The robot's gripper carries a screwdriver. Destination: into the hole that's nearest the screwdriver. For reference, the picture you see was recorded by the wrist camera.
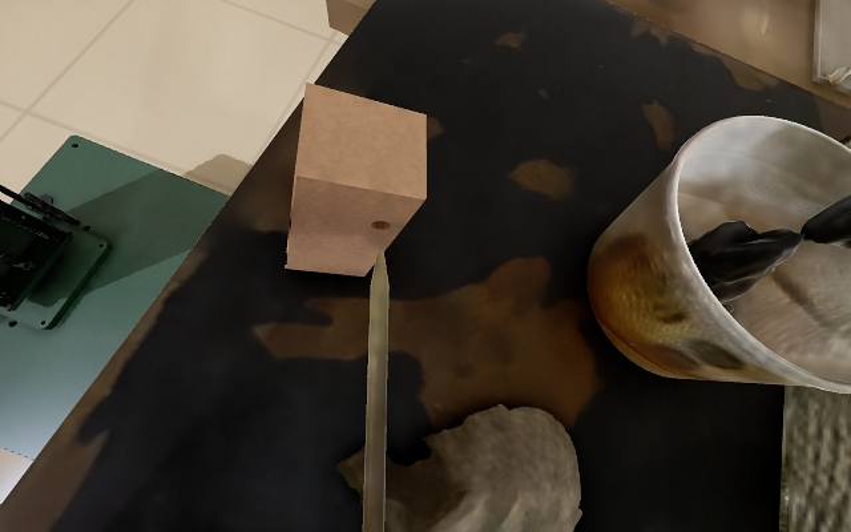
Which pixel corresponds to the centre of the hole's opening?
[380, 225]

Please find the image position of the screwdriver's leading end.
[380, 251]

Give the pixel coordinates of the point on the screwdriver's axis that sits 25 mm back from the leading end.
[379, 324]

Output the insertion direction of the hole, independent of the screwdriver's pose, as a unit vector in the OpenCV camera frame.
[0.00, -0.95, 0.32]

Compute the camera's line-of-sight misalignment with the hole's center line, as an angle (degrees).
65

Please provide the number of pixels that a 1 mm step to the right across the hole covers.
2.8

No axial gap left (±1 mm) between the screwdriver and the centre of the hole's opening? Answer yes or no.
no

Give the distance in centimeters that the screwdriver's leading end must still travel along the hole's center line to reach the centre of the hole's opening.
1.2 cm

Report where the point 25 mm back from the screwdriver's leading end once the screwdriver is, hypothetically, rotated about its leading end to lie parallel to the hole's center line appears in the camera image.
[377, 323]

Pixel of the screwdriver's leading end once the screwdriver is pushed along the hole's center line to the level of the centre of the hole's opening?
[381, 219]

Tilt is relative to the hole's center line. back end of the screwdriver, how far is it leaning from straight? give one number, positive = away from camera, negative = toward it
+2°

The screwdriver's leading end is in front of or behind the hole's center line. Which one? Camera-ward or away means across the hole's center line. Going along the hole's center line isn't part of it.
in front

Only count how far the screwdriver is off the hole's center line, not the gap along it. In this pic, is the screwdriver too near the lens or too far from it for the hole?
Too near

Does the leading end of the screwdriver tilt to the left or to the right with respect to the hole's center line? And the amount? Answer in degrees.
1° left
